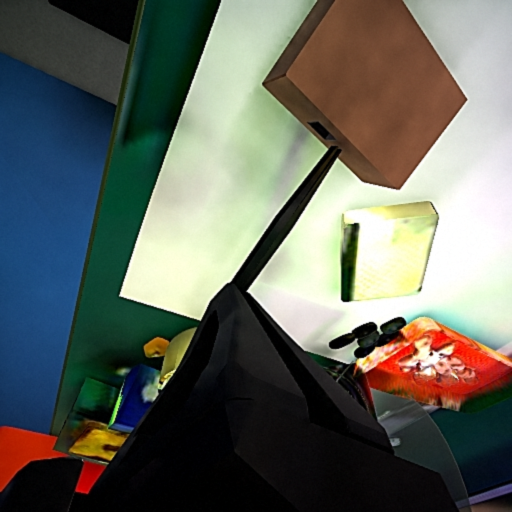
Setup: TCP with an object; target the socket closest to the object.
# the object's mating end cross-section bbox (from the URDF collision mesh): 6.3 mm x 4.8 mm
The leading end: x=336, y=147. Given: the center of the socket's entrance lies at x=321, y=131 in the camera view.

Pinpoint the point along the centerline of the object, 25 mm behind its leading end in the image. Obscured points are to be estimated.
x=300, y=198
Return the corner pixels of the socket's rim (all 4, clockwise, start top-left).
x=307, y=122, x=318, y=122, x=336, y=139, x=324, y=139
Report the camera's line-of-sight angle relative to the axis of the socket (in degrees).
73 degrees
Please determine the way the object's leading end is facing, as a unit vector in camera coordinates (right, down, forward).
[0.57, -0.81, -0.12]
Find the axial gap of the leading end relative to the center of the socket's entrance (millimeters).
1.6 mm
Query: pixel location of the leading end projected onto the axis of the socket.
x=319, y=134
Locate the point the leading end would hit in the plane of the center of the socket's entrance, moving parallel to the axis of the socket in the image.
x=339, y=144
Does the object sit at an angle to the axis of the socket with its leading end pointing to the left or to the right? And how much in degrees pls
0 degrees
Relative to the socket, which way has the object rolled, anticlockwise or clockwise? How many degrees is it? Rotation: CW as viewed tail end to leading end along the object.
Unclear from this view: somewhere between 8 degrees clockwise and 23 degrees anticlockwise. A closer look or another angle would help.
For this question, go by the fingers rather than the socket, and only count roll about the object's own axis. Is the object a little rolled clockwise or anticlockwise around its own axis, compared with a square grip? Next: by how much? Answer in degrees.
Can't tell exactly from this view: probably between 17 degrees clockwise and 14 degrees anticlockwise. A closer look or another angle would help.
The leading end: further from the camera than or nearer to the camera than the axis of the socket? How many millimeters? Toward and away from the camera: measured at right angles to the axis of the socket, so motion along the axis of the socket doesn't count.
Further, 0.6 mm
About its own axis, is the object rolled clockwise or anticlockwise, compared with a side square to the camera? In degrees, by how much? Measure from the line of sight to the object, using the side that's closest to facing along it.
Can't tell exactly from this view: probably between 45 degrees clockwise and 14 degrees clockwise. A closer look or another angle would help.
